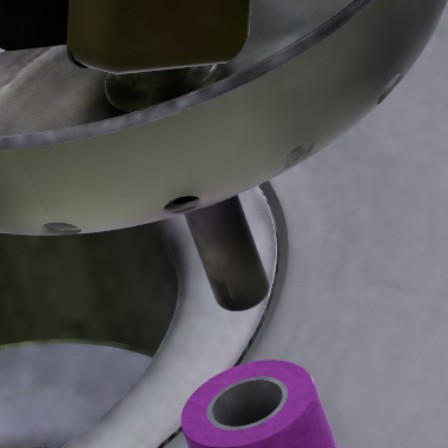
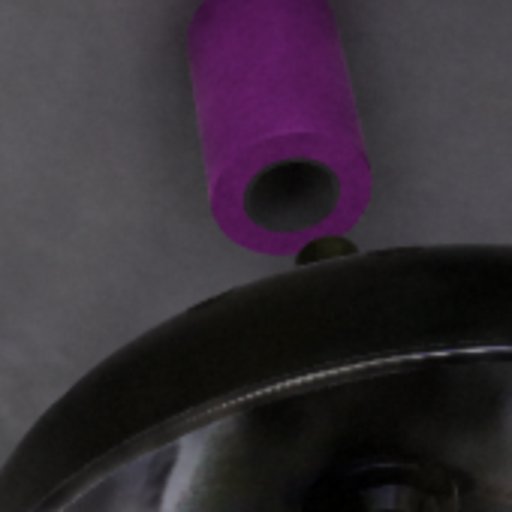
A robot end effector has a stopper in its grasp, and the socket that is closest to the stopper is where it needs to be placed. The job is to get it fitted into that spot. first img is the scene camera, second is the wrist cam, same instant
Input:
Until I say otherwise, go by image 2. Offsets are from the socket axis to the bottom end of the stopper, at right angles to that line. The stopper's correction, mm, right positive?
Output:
-2.3 mm
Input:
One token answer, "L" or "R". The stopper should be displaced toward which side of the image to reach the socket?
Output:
L
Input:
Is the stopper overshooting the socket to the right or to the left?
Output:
right
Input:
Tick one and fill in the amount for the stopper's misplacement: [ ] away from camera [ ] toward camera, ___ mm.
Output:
Toward camera, 3.6 mm
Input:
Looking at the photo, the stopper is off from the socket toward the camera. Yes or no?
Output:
Yes
